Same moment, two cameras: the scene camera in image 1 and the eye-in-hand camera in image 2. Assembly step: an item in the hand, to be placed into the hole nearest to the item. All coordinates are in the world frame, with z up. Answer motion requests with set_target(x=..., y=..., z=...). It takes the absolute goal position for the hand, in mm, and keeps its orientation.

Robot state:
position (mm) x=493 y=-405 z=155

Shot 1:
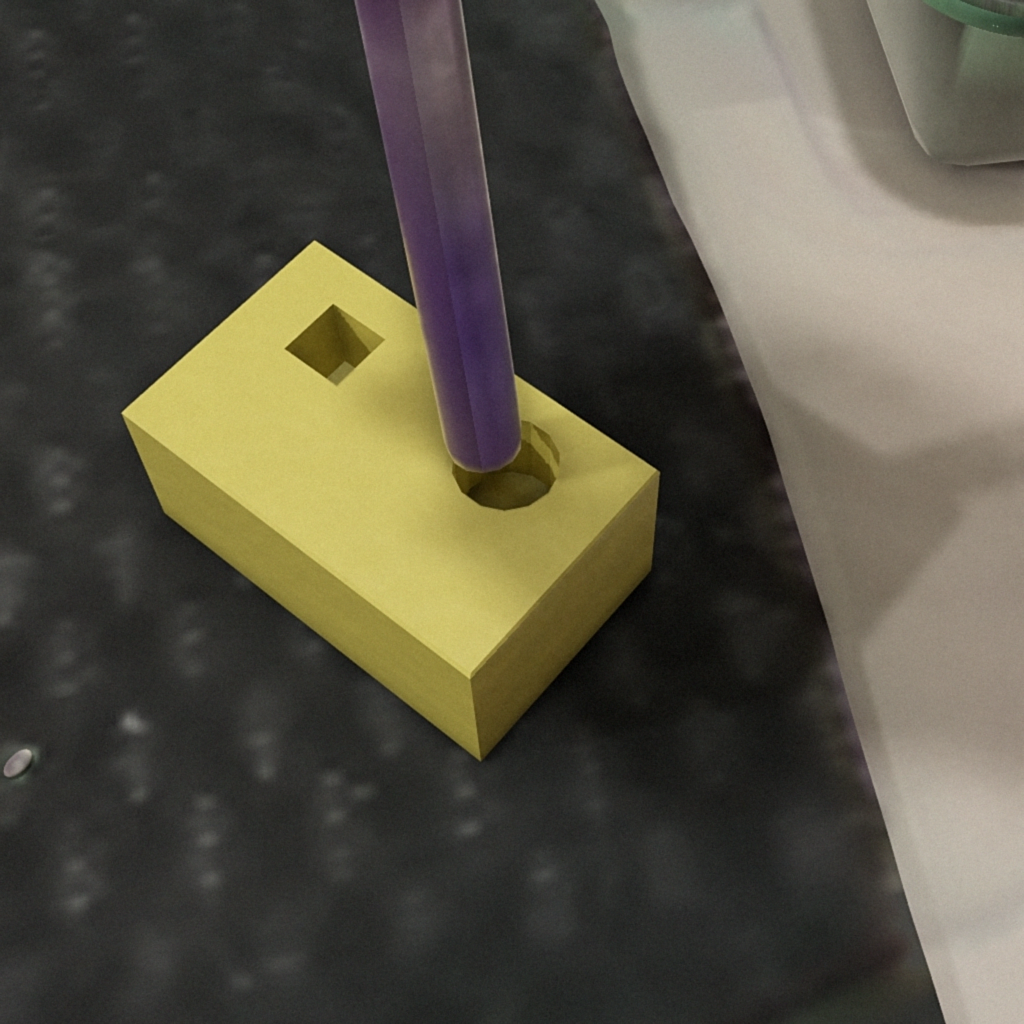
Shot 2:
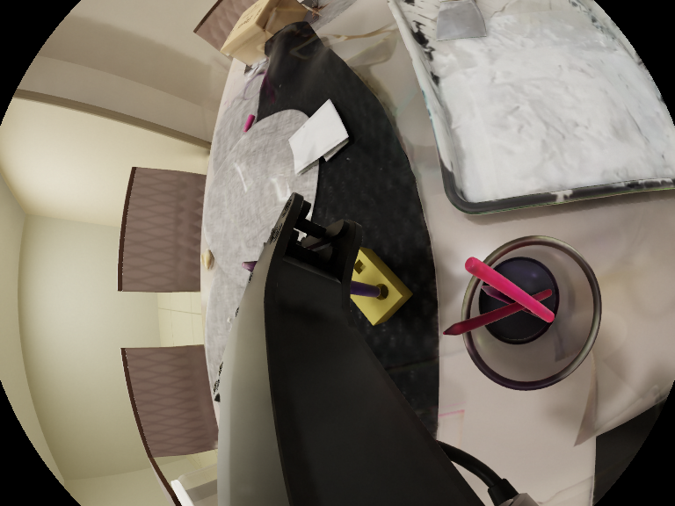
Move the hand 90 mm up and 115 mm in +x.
set_target(x=608, y=-405, z=245)
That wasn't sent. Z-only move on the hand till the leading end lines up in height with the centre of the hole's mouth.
set_target(x=493, y=-405, z=151)
